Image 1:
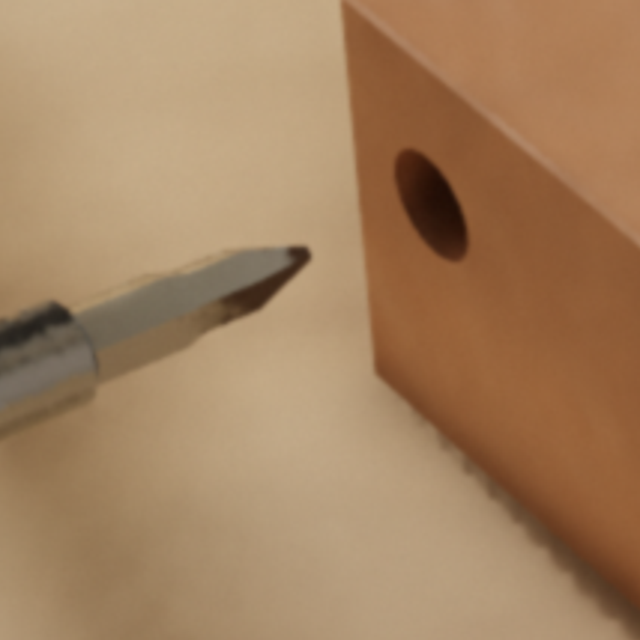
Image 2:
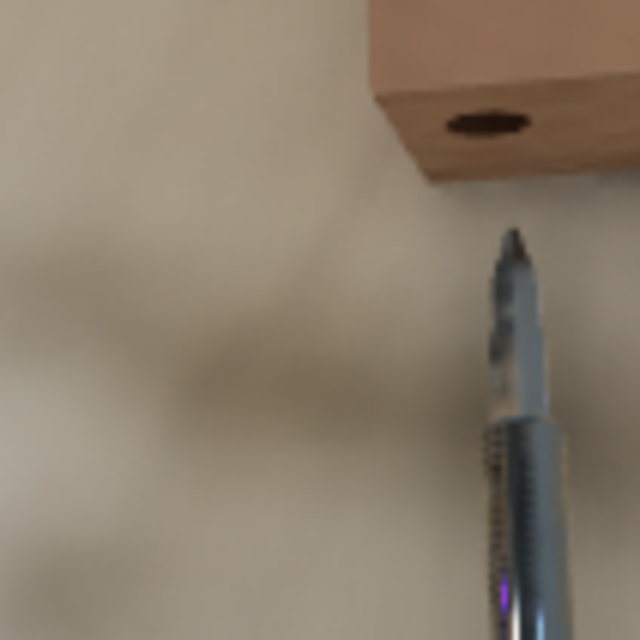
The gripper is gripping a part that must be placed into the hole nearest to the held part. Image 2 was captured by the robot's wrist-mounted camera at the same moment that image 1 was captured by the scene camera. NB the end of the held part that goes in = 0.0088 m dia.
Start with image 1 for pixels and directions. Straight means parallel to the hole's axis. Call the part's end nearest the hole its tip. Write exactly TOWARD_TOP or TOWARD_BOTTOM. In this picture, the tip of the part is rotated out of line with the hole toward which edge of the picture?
TOWARD_BOTTOM
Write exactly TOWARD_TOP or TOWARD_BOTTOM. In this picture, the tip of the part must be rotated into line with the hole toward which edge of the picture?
TOWARD_TOP
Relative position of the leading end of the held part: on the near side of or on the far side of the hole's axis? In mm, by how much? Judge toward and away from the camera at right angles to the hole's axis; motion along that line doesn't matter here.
4.8 mm to the near side
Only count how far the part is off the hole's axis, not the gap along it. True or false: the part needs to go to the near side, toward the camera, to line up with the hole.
False
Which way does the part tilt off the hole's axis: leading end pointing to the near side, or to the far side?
Far side
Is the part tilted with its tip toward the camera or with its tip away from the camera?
It's tilted 4° with its tip away from the camera.
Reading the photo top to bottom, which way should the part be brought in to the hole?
Toward the bottom
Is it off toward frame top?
Yes
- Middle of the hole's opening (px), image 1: [431, 205]
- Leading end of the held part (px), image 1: [306, 252]
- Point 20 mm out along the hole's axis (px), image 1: [222, 312]
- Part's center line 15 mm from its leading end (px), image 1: [144, 320]
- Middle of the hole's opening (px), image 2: [487, 124]
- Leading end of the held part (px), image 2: [512, 229]
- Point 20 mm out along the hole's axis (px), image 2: [497, 297]
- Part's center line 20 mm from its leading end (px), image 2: [520, 409]
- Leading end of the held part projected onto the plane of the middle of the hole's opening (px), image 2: [506, 111]
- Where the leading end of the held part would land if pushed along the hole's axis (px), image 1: [446, 180]
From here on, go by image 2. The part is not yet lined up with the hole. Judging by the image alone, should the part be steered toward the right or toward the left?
Toward the left
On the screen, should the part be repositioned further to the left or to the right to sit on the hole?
It should be repositioned further to the left.
